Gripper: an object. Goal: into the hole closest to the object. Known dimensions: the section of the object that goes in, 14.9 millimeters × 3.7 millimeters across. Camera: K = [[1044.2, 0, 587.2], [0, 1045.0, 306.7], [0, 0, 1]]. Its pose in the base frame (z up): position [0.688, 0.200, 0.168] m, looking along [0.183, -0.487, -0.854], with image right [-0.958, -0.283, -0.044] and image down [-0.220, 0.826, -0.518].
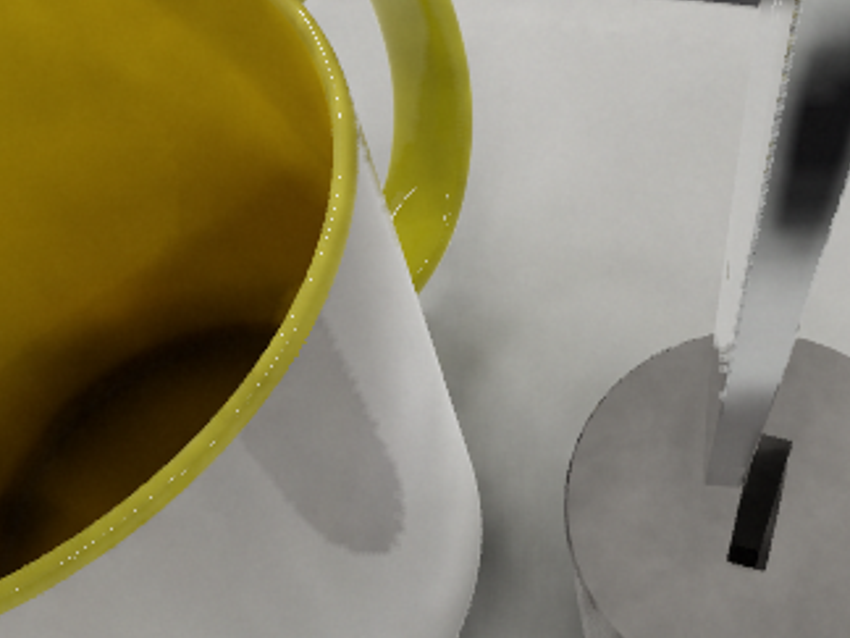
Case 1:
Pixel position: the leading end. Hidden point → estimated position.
(722, 437)

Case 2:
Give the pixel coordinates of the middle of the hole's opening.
(760, 499)

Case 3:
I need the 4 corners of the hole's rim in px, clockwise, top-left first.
(755, 431), (793, 441), (765, 572), (725, 561)

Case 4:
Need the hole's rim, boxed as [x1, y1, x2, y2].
[725, 431, 793, 572]

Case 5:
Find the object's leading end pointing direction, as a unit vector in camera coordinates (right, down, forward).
[0.06, 0.40, 0.91]

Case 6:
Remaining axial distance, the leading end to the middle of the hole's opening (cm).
1.42 cm

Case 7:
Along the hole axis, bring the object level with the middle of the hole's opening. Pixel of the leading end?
(714, 490)

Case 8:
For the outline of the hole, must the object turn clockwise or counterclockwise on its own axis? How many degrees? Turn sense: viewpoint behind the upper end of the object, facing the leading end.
11° clockwise

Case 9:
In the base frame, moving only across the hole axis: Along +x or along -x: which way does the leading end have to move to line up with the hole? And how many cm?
0.51 cm -x

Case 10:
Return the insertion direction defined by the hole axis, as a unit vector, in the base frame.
[0.00, 0.00, -1.00]

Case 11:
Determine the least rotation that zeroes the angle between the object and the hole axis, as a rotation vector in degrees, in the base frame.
[7, 1, 0]

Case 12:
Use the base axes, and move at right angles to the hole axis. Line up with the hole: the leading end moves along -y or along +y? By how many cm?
0.04 cm -y

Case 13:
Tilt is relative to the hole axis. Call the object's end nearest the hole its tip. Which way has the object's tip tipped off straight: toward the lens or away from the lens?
Away from the lens, by 7°.

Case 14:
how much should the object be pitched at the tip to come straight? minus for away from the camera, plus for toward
+7°
